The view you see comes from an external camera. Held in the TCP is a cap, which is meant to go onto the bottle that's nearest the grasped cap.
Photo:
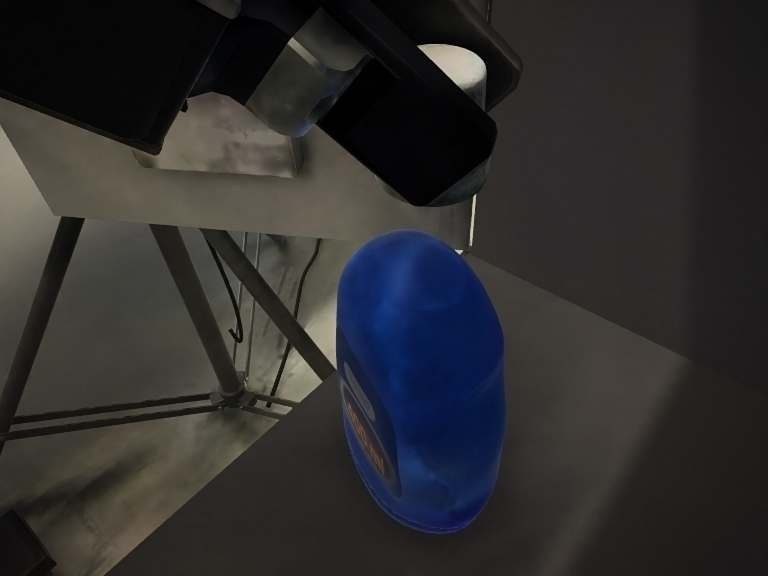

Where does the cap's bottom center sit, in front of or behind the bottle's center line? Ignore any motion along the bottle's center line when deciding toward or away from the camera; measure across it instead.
In front
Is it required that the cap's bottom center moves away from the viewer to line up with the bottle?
Yes
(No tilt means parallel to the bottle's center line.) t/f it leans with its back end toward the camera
true
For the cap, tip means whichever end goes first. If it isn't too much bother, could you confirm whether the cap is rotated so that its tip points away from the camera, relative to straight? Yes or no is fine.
Yes
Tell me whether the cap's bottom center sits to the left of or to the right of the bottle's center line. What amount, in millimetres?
Right, 5 mm
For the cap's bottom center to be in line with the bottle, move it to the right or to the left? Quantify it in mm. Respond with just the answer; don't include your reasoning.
Left, 5 mm
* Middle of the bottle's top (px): (411, 253)
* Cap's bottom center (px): (431, 171)
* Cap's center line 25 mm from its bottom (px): (436, 64)
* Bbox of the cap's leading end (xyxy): [375, 139, 488, 208]
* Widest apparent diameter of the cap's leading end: 113 px
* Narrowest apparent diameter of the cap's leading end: 68 px
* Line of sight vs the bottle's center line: 48 degrees
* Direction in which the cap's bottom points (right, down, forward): [0.02, 0.67, 0.74]
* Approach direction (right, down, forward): [0.05, 0.70, 0.71]
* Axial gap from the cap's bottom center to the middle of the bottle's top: 27 mm
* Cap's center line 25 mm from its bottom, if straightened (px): (432, 62)
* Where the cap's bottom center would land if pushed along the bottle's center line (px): (429, 259)
